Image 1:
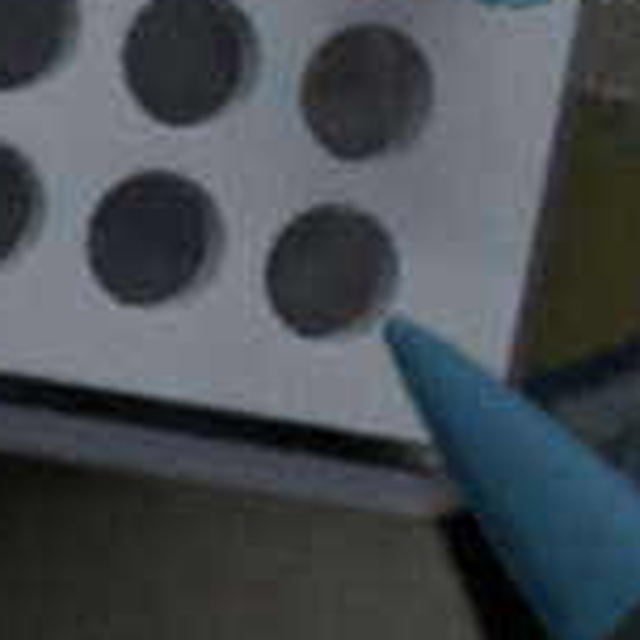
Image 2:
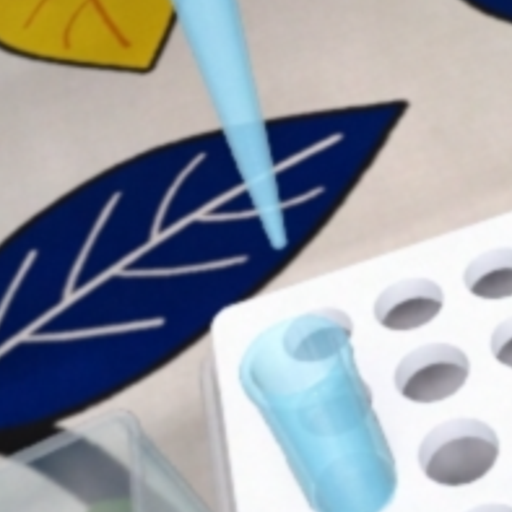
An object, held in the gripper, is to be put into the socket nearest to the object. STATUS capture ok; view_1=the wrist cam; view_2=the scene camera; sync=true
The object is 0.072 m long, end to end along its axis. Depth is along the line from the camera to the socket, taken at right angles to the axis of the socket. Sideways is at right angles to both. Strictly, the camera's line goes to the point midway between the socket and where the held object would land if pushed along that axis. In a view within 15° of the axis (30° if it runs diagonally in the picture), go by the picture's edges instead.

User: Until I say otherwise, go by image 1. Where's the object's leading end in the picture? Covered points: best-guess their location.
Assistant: (395, 327)
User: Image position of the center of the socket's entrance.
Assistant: (332, 276)
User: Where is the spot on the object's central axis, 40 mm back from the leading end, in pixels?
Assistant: (589, 552)
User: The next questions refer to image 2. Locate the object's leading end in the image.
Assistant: (279, 244)
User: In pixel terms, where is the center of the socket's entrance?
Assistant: (317, 332)
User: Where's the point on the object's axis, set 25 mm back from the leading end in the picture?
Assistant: (211, 21)
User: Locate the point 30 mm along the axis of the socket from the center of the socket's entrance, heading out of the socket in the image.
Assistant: (225, 121)
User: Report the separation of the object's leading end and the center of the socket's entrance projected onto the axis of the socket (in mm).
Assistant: 12.6 mm
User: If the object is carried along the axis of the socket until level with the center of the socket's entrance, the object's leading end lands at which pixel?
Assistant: (313, 322)
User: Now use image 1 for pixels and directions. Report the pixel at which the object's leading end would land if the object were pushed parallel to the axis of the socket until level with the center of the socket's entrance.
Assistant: (328, 304)
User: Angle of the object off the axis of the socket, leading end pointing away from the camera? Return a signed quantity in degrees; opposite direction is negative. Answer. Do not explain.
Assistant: +3
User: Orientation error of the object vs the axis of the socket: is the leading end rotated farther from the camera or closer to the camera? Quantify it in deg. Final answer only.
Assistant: Farther, 3°
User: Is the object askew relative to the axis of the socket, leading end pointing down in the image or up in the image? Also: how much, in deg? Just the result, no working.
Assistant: Up, 9°
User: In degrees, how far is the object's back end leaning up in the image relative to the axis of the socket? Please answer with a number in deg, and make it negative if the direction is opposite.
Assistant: -9
